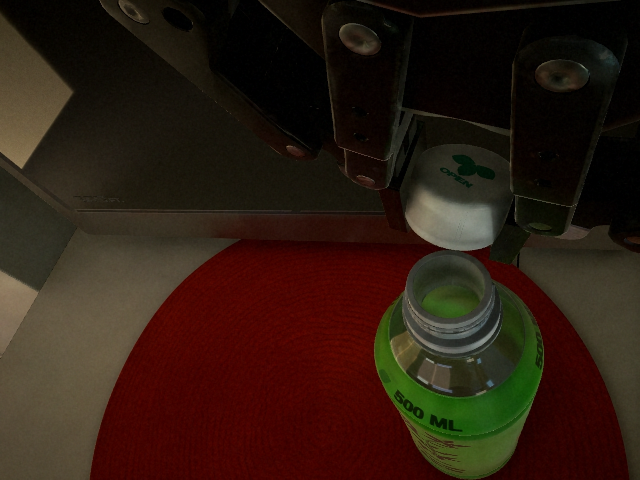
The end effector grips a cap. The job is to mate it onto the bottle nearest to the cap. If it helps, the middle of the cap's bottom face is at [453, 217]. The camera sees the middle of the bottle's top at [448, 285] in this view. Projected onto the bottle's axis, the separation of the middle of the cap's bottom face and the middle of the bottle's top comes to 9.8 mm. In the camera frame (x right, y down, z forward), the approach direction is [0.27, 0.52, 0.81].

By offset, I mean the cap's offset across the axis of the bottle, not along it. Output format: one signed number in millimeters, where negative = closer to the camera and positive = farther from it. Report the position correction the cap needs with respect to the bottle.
-17.8
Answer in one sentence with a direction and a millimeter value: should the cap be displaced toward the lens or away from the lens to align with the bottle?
It should be displaced 17.8 mm toward the lens.
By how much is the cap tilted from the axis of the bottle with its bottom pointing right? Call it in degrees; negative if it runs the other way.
-13.9
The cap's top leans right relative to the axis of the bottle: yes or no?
Yes
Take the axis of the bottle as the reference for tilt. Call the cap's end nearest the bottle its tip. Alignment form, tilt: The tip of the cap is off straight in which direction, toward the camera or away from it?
The tip is off straight by 14.3° toward the camera.
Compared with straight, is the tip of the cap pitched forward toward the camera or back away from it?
The tip is pitched forward toward the camera.
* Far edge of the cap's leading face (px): [447, 186]
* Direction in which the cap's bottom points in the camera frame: [0.00, 0.71, 0.70]
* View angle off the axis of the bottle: 26.3°
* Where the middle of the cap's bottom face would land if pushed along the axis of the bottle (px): [454, 234]
